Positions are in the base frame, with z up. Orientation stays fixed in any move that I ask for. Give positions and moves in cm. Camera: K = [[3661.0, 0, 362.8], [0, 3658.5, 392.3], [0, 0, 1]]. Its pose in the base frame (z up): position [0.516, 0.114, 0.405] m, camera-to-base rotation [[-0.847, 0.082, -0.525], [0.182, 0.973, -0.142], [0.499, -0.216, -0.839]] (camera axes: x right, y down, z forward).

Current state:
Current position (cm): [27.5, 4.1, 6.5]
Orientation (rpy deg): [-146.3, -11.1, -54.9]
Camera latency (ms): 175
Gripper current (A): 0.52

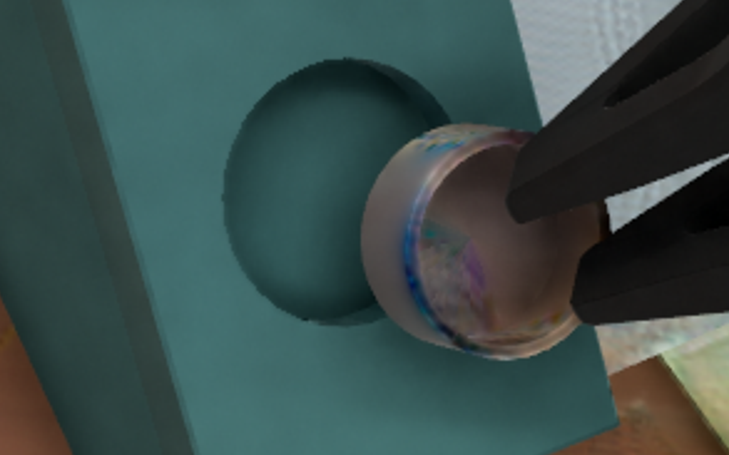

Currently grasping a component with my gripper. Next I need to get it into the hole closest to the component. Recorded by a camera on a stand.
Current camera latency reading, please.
175 ms
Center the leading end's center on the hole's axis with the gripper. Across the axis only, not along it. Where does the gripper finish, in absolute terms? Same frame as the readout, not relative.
[28.7, 3.6, 6.5]
